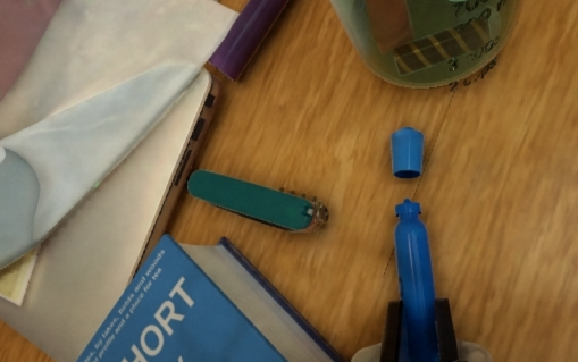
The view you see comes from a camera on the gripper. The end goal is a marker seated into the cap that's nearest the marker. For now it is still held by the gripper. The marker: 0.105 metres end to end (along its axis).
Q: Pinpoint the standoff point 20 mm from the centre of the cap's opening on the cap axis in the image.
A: [406, 211]
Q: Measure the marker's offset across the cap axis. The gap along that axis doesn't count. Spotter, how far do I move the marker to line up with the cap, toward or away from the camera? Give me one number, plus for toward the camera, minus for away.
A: -7.7 mm
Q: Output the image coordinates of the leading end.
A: [406, 198]
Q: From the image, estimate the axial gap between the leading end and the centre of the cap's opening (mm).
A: 14.8
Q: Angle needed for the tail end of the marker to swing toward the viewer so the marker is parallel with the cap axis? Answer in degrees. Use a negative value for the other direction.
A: 1.3
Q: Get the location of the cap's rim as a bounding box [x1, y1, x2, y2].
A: [394, 170, 420, 178]
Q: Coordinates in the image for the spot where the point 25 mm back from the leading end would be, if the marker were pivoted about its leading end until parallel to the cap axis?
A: [406, 248]
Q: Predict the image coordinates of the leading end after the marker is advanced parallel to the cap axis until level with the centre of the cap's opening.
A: [406, 169]
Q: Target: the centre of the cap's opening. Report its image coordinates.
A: [407, 174]
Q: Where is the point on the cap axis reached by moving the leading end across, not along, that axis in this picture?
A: [406, 201]
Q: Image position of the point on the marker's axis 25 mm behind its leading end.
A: [412, 247]
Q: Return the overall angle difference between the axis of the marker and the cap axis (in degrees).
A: 6.7
